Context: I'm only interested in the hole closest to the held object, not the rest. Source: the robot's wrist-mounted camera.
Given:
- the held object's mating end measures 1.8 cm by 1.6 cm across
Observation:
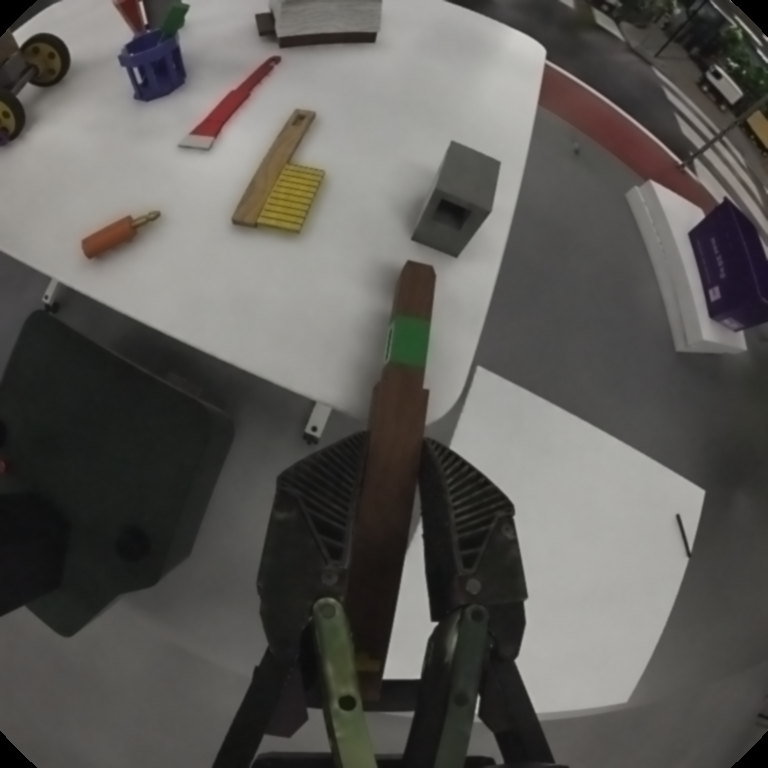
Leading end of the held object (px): [416, 269]
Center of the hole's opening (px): [450, 215]
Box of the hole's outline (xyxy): [430, 198, 472, 230]
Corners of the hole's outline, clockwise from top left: [441, 198], [472, 211], [459, 230], [430, 219]
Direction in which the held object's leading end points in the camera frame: [0.15, -0.97, 0.20]
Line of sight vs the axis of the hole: 48°
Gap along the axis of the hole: 34.4 mm
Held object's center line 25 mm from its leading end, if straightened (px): [402, 312]
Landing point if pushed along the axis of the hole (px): [432, 219]

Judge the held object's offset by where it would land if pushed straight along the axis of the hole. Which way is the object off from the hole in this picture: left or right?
left

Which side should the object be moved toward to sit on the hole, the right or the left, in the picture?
right

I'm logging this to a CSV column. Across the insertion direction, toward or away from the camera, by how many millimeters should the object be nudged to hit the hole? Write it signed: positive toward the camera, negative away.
7.8

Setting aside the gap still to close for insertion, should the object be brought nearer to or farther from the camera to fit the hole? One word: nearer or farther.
nearer

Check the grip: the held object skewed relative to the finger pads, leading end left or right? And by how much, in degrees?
0°

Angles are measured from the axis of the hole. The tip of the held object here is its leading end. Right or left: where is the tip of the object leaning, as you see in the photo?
left

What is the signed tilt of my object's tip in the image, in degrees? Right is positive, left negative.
-9°

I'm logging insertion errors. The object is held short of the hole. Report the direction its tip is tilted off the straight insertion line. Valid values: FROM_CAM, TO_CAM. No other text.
TO_CAM

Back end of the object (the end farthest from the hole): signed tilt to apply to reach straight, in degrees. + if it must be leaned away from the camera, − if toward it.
-2°
